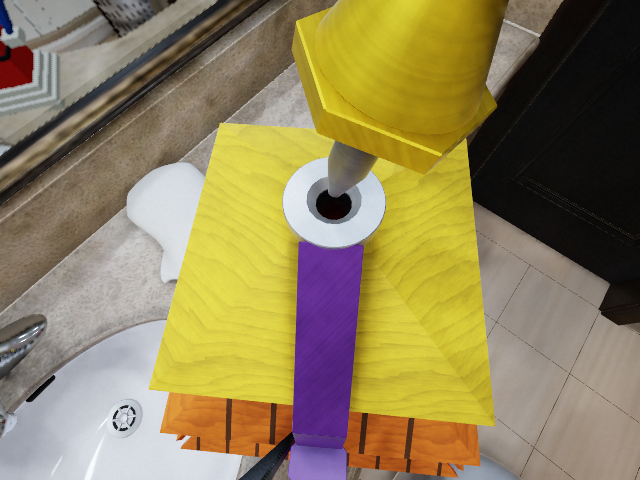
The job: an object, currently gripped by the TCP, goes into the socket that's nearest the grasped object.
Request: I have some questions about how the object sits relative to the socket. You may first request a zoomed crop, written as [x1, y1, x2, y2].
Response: [210, 90, 390, 270]
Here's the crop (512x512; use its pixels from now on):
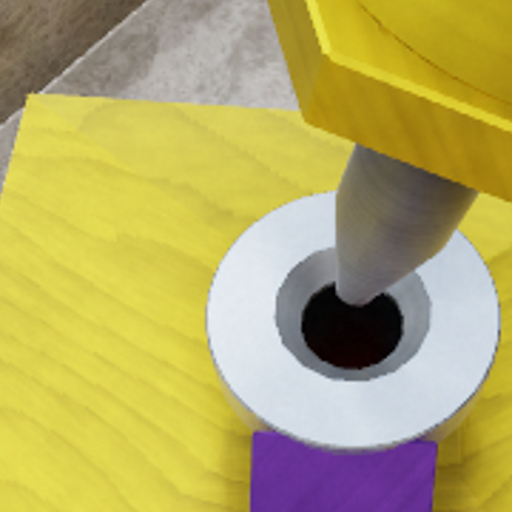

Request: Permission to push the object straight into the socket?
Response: Not yet. Tilt the object's tail end 14 degrees left and 2 degrees closer to the camera, pivoting on its leading end. Shift the object 2 mm farther from the camera. Then slide it straight in.

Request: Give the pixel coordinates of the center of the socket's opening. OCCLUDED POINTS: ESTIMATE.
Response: (352, 310)

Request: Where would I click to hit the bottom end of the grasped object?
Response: (354, 288)

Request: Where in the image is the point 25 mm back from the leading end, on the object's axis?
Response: (454, 95)

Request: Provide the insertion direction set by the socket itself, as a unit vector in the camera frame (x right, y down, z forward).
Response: [0.01, 0.38, 0.93]

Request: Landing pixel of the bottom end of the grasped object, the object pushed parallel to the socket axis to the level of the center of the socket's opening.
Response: (352, 327)

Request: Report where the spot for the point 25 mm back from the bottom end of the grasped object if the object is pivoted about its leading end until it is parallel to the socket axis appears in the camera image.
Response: (365, 93)

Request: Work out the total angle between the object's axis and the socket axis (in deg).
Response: 14 degrees
